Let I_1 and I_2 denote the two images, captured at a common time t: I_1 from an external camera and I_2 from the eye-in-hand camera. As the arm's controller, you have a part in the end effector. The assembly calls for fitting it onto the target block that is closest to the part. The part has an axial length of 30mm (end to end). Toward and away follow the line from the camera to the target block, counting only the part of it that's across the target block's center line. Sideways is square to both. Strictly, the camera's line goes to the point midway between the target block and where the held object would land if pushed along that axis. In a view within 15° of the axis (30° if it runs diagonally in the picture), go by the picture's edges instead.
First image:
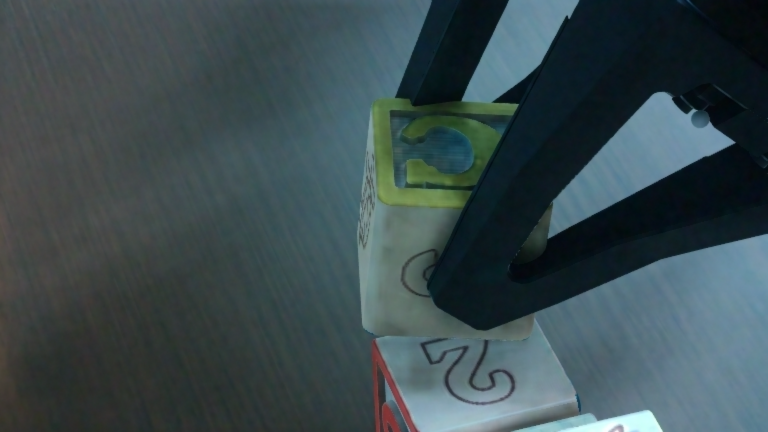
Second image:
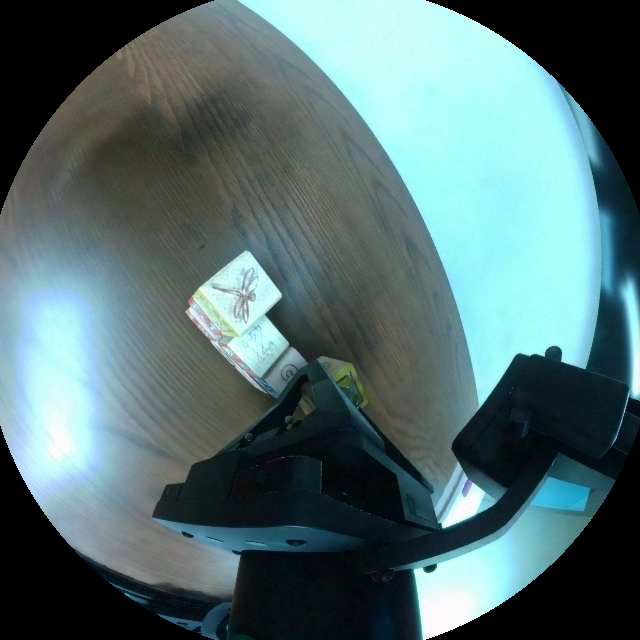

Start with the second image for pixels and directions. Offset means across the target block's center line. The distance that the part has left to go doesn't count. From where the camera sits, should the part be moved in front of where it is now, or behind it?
in front
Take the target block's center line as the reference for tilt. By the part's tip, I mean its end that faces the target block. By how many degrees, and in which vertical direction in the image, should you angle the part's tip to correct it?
5° down
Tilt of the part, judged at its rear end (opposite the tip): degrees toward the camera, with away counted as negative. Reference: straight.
6°
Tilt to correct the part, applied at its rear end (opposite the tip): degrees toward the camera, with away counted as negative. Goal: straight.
-6°
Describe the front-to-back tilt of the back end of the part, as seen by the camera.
Leaning toward the camera
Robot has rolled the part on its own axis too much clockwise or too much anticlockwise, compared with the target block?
clockwise
